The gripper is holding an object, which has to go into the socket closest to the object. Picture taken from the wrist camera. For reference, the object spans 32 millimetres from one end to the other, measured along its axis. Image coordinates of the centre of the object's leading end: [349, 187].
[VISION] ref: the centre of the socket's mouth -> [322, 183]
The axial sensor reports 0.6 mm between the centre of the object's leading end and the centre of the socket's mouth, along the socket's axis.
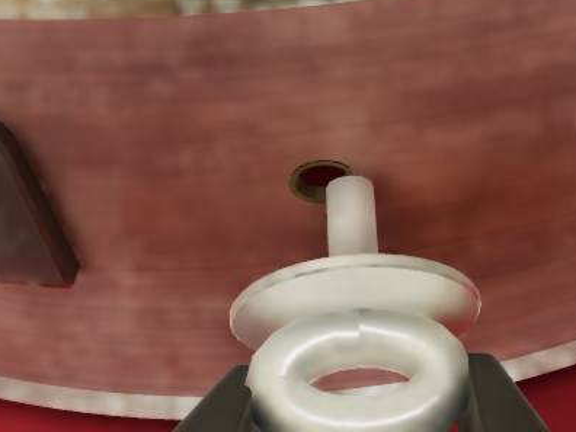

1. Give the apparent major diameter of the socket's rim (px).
53

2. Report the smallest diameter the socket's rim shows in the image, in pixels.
32

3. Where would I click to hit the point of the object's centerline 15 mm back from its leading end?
[356, 306]

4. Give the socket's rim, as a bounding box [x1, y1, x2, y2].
[296, 166, 349, 199]

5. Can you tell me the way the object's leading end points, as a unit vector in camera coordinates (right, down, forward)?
[-0.10, -0.81, 0.58]

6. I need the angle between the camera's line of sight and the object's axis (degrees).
60.2

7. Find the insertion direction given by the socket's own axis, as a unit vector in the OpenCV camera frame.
[-0.12, -0.72, 0.68]

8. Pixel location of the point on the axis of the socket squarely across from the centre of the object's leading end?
[323, 187]

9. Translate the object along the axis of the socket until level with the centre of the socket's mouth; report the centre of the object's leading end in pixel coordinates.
[349, 183]

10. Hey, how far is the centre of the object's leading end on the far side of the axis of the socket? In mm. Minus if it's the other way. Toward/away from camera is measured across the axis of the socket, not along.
0

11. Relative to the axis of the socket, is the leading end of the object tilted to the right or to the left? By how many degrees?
1.0° right

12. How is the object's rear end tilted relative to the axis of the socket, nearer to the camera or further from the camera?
further

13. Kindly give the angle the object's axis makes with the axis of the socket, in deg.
7.9
